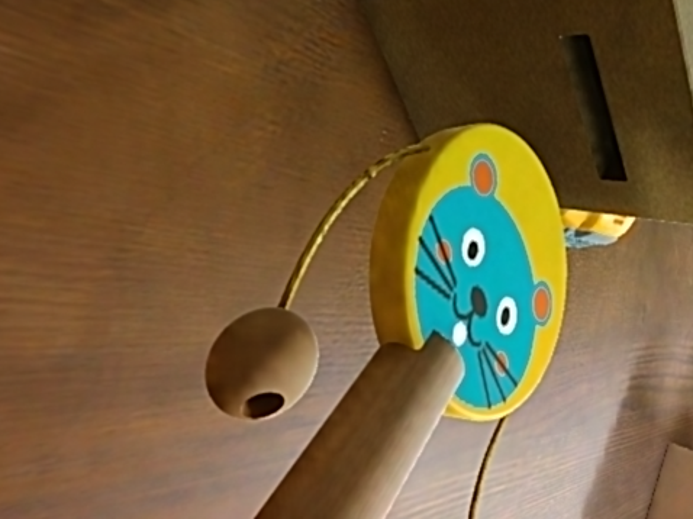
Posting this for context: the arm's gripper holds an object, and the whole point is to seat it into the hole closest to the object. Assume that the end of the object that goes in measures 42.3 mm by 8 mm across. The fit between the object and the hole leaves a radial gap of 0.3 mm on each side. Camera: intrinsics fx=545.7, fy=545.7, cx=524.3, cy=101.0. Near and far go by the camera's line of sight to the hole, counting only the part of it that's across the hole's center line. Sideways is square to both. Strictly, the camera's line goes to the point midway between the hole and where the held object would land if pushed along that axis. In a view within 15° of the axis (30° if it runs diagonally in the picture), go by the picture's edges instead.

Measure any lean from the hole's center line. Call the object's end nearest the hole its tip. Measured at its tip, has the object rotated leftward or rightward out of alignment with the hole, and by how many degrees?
Leftward, 5.3°

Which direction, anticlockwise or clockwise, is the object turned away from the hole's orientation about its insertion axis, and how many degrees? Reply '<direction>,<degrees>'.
anticlockwise,5.0

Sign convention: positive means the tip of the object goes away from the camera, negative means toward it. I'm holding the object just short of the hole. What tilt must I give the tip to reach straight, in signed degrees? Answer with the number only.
-7.3

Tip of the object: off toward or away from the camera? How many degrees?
Away, 7.3°

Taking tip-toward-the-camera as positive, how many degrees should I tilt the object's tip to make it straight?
7.3 degrees

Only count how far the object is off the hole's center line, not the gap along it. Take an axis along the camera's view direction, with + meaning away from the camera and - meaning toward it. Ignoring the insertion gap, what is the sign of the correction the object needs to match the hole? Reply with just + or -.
-
